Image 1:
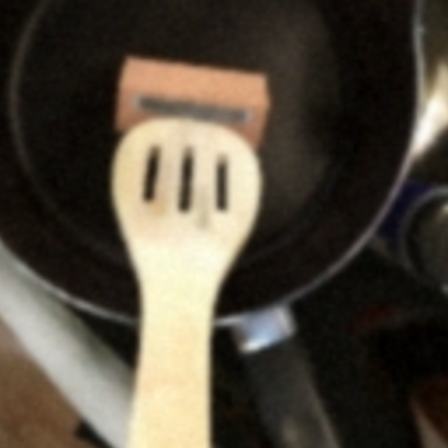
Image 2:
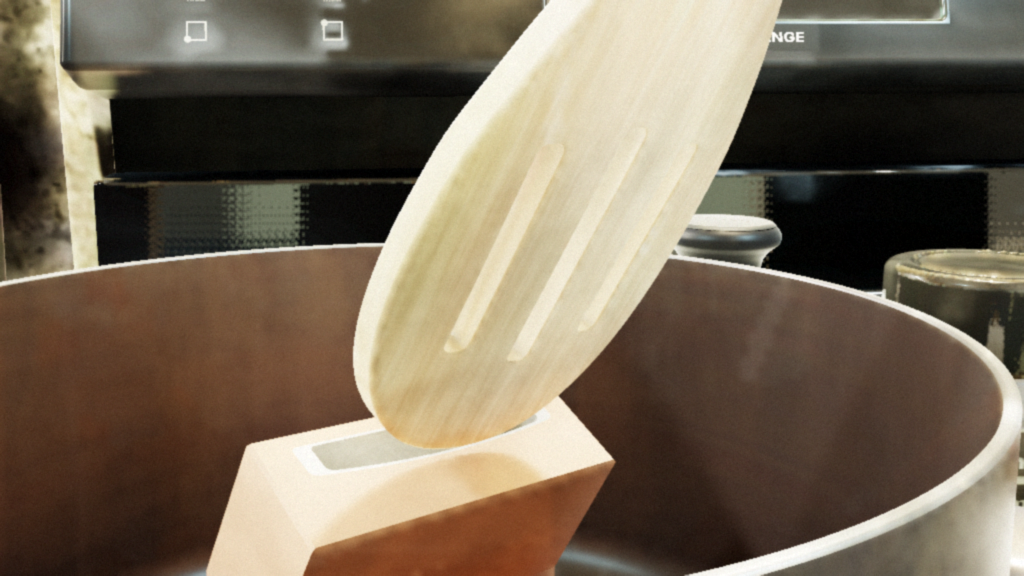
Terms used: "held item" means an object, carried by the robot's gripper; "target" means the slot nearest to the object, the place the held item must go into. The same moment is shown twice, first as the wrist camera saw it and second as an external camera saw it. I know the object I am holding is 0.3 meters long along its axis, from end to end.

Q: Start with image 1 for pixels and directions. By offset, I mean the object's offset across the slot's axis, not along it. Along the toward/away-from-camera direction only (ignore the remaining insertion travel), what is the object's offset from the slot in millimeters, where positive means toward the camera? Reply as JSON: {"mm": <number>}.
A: {"mm": -4.7}
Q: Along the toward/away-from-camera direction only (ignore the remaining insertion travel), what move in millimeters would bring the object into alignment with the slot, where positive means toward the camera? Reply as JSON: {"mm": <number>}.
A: {"mm": 4.7}
